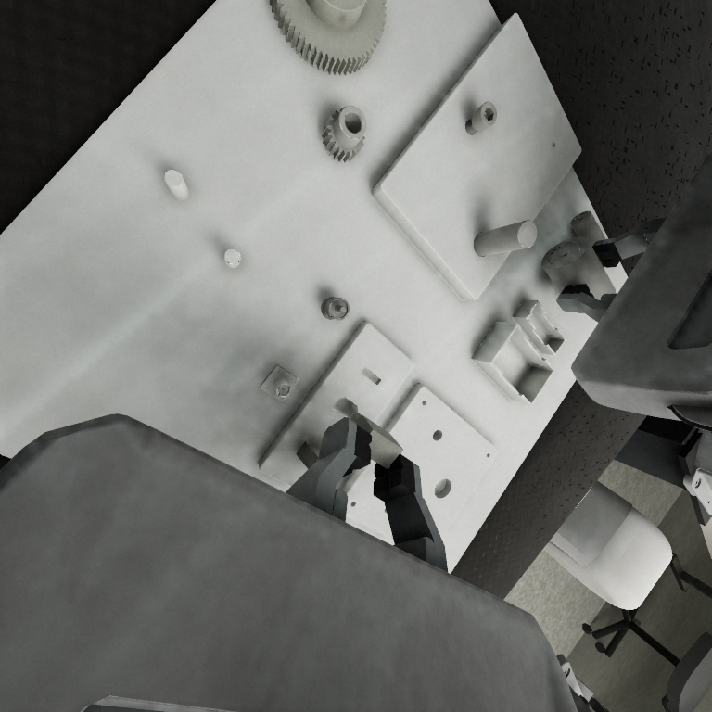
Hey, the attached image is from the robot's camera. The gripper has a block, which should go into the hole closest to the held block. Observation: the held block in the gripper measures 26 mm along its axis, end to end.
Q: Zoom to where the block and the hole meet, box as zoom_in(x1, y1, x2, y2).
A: zoom_in(300, 370, 400, 470)
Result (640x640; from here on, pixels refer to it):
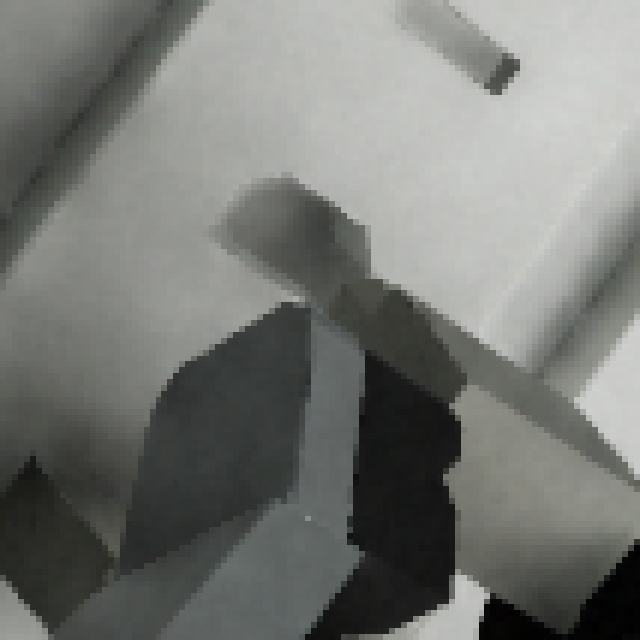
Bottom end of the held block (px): [401, 347]
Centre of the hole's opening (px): [300, 240]
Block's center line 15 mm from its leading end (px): [464, 435]
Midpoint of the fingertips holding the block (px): [472, 474]
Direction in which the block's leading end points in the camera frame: [-0.31, -0.25, 0.92]
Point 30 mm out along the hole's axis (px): [416, 351]
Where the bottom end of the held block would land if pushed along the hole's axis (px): [260, 211]
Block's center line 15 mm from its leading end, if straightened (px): [477, 420]
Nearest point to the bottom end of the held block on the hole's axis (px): [448, 380]
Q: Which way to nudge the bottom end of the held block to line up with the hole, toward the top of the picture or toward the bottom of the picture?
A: Down
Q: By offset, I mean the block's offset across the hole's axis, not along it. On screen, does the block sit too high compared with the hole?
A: Yes
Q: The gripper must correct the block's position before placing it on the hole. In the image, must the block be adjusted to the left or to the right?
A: To the right
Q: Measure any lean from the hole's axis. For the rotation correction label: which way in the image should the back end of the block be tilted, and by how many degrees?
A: Right, 4.3°
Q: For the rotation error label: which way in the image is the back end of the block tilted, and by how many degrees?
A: Left, 4.3°
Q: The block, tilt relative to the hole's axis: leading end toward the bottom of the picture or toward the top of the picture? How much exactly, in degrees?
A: 4.2° up
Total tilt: 6.0°
